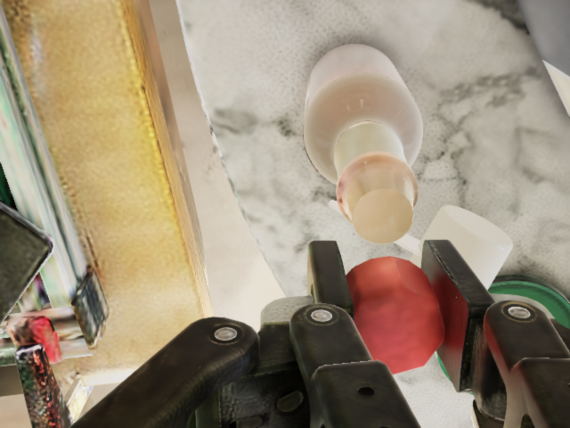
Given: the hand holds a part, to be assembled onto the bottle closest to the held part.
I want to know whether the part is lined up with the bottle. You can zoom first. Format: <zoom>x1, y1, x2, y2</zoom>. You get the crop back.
<zoom>210, 180, 430, 400</zoom>
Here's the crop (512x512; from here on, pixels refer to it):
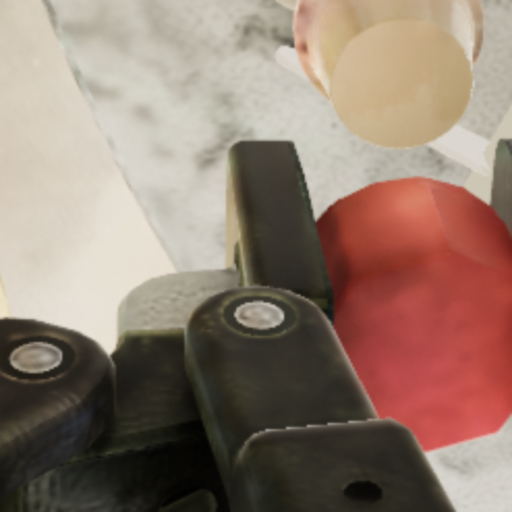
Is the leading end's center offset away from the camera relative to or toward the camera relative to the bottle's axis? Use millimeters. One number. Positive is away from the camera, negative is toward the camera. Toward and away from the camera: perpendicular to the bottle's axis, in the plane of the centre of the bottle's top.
6.4
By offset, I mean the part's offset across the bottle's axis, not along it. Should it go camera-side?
Yes.
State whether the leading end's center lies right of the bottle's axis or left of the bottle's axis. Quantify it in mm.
Left, 4.3 mm
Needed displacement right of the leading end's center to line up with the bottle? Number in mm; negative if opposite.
4.3
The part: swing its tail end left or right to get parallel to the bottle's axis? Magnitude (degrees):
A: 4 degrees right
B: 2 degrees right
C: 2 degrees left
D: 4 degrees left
D
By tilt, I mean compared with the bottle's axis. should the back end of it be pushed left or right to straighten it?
left
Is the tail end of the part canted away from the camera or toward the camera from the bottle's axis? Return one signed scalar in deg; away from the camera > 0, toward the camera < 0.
5
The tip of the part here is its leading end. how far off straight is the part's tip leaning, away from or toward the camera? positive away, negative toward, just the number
-5°
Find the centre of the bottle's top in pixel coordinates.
(401, 85)
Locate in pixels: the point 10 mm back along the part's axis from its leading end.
(418, 332)
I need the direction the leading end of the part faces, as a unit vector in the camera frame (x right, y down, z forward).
[-0.04, -0.45, 0.89]
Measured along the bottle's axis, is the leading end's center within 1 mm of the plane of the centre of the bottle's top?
No
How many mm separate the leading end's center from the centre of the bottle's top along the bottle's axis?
34.9 mm
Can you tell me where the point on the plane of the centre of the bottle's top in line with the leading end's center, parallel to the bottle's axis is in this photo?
(377, 136)
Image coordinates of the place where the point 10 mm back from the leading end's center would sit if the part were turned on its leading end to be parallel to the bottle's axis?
(411, 326)
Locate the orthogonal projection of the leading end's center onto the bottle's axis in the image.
(431, 216)
